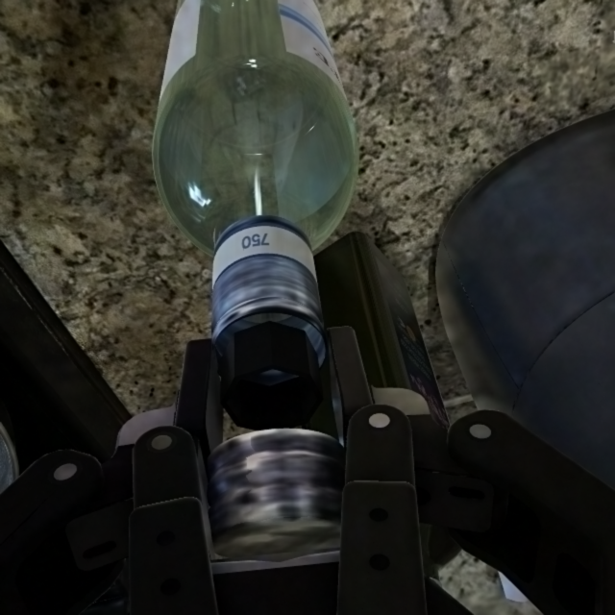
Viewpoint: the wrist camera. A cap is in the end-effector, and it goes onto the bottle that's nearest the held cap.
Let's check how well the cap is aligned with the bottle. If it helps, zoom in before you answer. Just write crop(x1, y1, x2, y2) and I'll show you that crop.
crop(190, 320, 460, 590)
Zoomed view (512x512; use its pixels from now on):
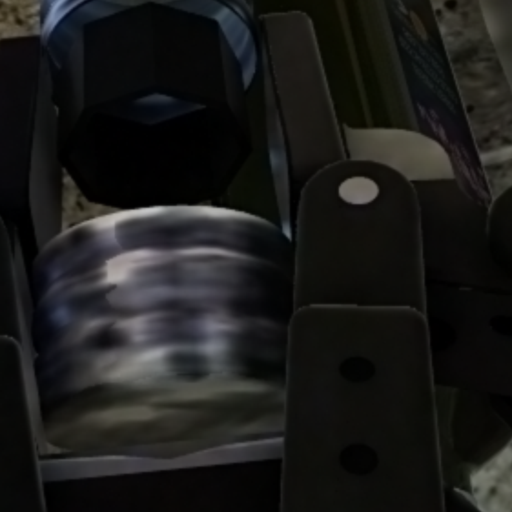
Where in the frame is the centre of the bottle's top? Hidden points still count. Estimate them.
[156, 153]
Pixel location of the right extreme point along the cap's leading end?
[294, 249]
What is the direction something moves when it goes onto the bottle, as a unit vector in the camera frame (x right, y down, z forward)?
[-0.09, -0.65, 0.76]
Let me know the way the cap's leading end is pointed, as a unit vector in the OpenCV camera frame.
[-0.08, -0.82, 0.56]
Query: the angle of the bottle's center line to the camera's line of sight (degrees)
48.4
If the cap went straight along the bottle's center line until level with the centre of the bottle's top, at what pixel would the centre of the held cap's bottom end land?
[155, 139]
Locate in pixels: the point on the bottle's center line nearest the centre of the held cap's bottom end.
[163, 272]
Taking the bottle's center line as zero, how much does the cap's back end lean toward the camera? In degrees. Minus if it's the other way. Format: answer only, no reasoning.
-15.0
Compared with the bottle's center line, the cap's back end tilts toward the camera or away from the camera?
Away
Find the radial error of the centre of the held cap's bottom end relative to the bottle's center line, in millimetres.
2.5
